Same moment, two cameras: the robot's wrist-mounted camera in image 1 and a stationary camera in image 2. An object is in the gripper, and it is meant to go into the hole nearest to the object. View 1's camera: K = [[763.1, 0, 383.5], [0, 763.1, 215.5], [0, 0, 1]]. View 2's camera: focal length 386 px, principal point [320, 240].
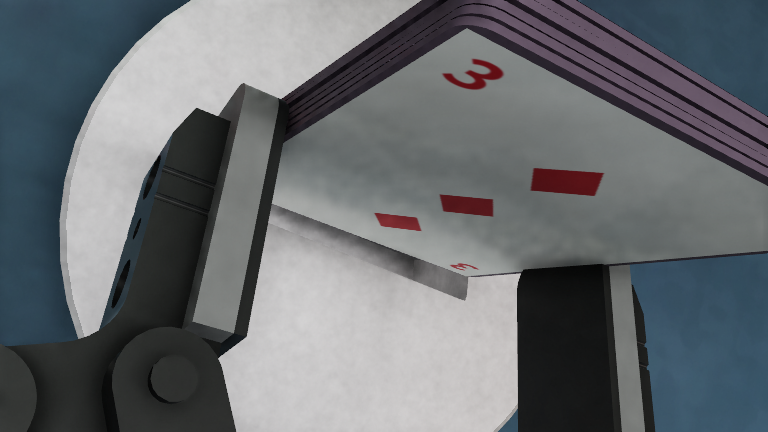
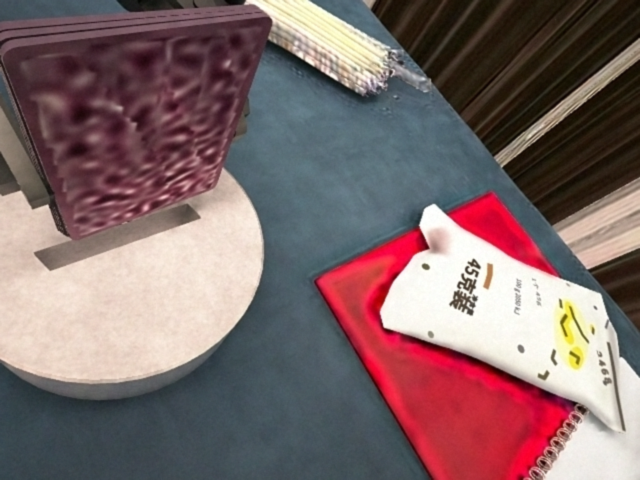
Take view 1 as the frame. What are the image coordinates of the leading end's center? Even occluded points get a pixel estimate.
[349, 218]

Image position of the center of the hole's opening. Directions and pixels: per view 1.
[352, 233]

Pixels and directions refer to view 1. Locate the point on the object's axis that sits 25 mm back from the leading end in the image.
[407, 203]

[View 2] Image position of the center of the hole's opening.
[126, 233]

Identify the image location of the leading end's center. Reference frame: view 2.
[143, 209]

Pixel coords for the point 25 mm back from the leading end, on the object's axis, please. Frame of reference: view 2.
[145, 178]

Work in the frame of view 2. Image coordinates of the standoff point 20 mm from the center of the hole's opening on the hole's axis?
[126, 209]

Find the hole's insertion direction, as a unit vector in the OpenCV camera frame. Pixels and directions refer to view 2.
[-0.40, 0.46, 0.79]

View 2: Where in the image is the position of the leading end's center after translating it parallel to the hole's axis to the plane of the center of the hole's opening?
[142, 228]

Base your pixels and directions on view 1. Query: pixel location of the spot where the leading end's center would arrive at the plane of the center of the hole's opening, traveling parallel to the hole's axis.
[325, 222]

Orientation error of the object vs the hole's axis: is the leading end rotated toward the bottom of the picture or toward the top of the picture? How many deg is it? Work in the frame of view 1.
3.1 degrees down

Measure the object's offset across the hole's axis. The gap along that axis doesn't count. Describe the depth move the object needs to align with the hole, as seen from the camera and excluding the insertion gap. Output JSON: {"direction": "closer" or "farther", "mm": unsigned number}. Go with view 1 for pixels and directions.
{"direction": "farther", "mm": 6}

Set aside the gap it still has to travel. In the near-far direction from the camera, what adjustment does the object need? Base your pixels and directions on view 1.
Move it farther from the camera.

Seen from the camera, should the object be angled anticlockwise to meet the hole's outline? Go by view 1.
No

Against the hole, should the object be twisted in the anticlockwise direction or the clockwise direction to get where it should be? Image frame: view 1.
clockwise

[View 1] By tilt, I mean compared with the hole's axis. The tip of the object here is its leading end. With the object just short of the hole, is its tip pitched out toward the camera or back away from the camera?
Out toward the camera

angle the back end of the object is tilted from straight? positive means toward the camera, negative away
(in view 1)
-4.5°

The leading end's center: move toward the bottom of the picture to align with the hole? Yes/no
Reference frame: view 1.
yes

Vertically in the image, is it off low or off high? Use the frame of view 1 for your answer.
High

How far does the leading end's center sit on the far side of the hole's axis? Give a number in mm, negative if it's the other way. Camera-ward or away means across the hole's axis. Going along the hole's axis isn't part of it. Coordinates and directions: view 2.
3
